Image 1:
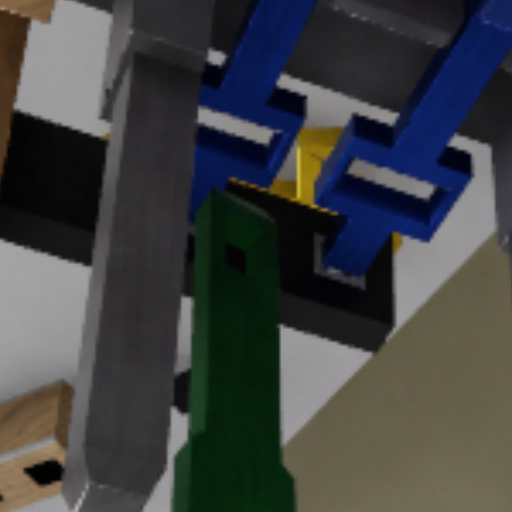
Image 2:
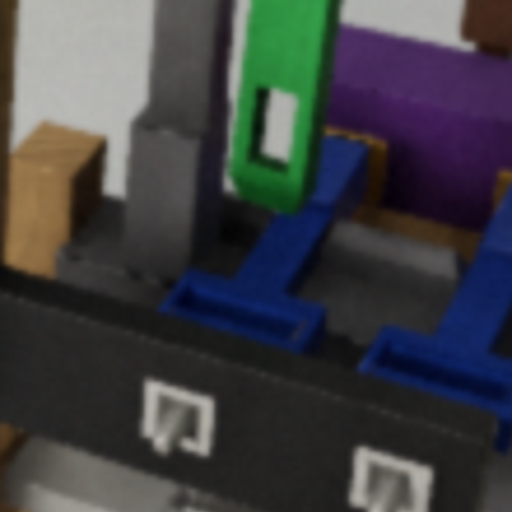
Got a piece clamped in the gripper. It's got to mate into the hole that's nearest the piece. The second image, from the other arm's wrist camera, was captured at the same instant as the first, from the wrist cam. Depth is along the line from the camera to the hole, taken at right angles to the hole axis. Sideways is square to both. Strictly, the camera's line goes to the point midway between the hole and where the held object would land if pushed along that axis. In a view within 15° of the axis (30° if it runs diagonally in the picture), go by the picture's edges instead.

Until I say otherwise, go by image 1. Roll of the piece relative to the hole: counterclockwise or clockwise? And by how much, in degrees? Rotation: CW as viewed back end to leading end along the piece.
clockwise, 10°
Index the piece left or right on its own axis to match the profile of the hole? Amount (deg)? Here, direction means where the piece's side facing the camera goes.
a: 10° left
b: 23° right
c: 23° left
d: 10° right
a
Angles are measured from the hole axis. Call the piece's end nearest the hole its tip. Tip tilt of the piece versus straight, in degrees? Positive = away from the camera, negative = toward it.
+6°
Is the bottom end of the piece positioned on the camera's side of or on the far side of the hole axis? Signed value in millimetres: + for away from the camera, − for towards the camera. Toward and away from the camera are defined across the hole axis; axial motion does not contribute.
-2.1
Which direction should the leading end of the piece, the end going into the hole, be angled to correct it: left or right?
right
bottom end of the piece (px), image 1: (236, 203)
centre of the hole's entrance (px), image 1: (225, 135)
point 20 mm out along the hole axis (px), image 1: (218, 220)
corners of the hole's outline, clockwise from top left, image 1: (181, 101), (283, 135), (267, 168), (166, 135)
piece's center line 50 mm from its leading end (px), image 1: (235, 429)
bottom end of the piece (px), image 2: (268, 205)
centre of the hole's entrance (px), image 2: (241, 310)
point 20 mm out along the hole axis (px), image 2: (252, 200)
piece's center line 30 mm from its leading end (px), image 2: (292, 24)
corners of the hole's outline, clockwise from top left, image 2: (192, 283), (306, 316), (292, 339), (177, 305)
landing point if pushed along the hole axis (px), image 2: (258, 305)
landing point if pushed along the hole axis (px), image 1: (241, 126)
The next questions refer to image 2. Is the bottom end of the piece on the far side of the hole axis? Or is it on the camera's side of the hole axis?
far side
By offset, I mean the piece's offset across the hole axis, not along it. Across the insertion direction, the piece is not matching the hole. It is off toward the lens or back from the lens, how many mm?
Back from the lens, 2.2 mm.
